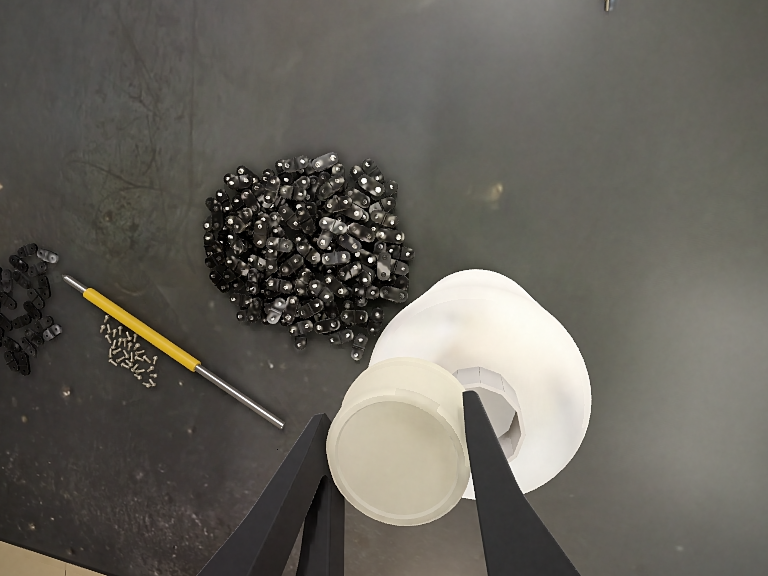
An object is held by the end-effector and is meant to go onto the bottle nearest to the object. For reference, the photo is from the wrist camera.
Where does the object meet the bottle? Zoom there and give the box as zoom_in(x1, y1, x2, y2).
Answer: zoom_in(270, 206, 640, 576)
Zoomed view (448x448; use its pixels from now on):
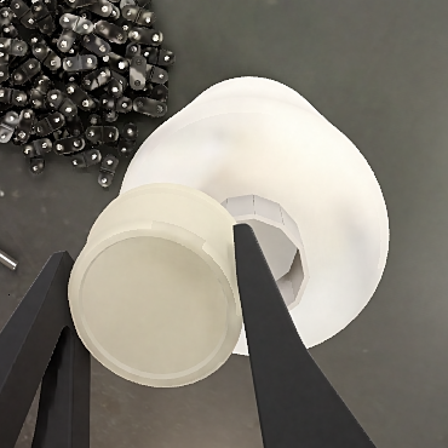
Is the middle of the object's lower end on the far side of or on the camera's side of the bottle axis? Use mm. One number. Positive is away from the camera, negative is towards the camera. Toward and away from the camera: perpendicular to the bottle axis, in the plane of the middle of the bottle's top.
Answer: -6.8
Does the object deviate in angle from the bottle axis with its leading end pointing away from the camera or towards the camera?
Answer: Towards
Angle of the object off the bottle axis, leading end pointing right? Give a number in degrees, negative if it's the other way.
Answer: -1
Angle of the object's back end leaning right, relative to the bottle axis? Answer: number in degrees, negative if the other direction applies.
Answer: 1
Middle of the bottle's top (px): [250, 269]
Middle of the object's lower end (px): [168, 258]
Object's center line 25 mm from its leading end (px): [152, 308]
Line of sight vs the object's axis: 25°
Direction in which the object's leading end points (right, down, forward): [0.19, -0.12, 0.98]
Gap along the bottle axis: 20.9 mm
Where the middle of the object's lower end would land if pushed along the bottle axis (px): [178, 230]
